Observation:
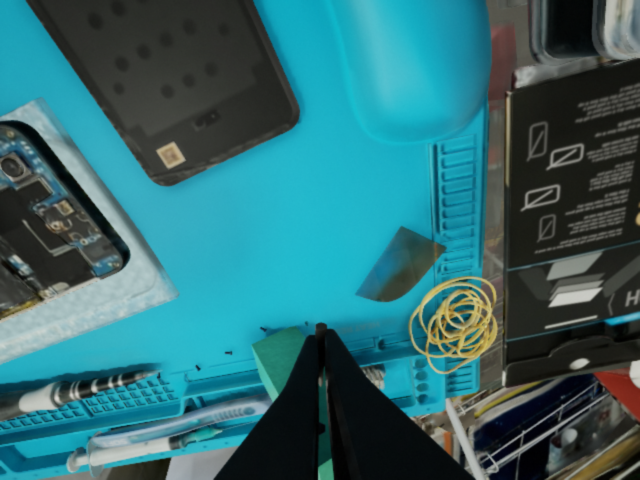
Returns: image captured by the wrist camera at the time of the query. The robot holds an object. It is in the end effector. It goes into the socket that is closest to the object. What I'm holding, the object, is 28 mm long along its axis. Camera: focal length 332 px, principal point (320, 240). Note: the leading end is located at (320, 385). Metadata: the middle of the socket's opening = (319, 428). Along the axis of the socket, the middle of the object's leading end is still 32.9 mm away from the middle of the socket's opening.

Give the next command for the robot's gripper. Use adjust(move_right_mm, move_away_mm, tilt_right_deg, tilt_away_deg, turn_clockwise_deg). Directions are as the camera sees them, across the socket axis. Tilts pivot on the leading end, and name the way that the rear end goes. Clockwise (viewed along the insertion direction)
adjust(-3.2, 6.8, -7, 1, 0)
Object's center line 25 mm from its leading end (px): (321, 332)
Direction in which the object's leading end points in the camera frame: [-0.01, 0.89, 0.45]
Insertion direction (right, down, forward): [0.12, 0.89, 0.44]
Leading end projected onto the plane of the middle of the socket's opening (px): (330, 442)
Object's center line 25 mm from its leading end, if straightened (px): (311, 332)
